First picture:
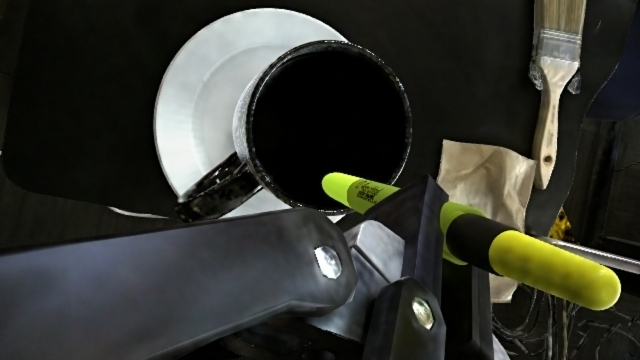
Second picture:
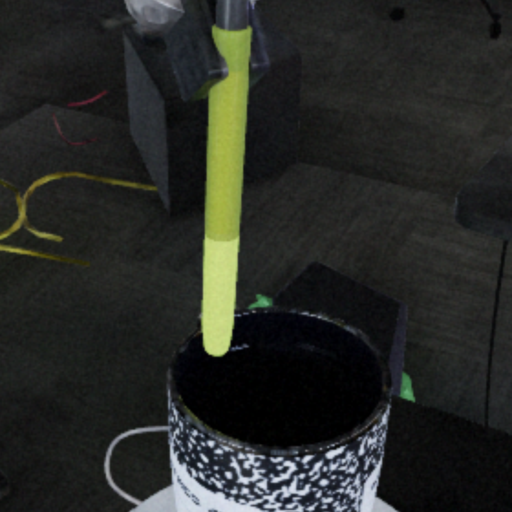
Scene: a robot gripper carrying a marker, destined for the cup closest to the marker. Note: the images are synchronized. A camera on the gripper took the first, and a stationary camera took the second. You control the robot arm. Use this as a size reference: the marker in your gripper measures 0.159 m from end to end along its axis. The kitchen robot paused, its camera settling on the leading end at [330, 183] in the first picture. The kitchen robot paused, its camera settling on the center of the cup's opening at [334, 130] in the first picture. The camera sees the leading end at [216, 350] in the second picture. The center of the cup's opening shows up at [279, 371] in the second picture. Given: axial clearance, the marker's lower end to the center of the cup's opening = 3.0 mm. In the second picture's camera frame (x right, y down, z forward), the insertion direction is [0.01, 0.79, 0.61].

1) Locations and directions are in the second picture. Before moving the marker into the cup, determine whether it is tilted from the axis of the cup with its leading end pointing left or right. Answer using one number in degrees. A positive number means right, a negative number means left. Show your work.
Leading end at [216, 350]
50 mm back along its center line: [221, 236]
If it were straight, that would be at [215, 241]
The difference has a component of 5.7 px right
At about 2.78 px/mm, that's 5.7 / 2.78 = 2.1 mm
Its rear end leans asin(2.1 / 50) = 2° that way, so its leading end points left
Answer: -2
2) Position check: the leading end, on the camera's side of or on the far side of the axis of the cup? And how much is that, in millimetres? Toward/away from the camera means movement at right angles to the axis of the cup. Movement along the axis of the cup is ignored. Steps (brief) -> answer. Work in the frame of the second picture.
The second picture: leading end at [216, 350], cup at [279, 371]
The first picture: leading end at [330, 183], cup at [334, 130]
Let g be the gap along the axis, d the offset away from the second picture's camera, and s the offset to the right in the second picture
s ≈ -24.5 mm
In the second picture it looks 6.8 mm out along the axis: 0.76 g + 0.64 d + 0.03 s = 6.8
In the first picture it looks -1.9 mm out along the axis: 0.32 g - 0.93 d - 0.19 s = -1.9
Solving: g = 3.1 mm, d = 8.1 mm
Answer: Far side, 8.1 mm
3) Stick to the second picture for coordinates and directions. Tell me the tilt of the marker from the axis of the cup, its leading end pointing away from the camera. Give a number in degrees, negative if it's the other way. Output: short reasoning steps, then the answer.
If it were straight, the marker would be seen about 51° from end-on
It's seen about 55° from end-on
Its rear end leans 55 - 51 = 4° away from the camera, so its leading end points towards the camera
Answer: -4
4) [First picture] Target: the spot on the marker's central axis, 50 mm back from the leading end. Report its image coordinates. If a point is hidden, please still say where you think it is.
[361, 195]
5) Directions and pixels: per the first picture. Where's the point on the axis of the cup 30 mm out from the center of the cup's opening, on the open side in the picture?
[357, 130]
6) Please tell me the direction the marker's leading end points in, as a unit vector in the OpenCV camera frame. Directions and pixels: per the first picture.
[-0.21, -0.09, 0.97]
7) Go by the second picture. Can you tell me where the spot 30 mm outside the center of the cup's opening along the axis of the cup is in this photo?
[282, 308]
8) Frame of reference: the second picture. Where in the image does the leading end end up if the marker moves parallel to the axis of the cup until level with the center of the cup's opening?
[216, 356]
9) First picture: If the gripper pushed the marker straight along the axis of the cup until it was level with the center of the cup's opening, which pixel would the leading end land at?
[328, 182]
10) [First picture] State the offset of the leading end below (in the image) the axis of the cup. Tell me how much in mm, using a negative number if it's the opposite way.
25.8
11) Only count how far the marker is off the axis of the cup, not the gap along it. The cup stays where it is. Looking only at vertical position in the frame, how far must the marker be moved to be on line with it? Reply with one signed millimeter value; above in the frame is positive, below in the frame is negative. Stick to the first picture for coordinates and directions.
+25.8 mm
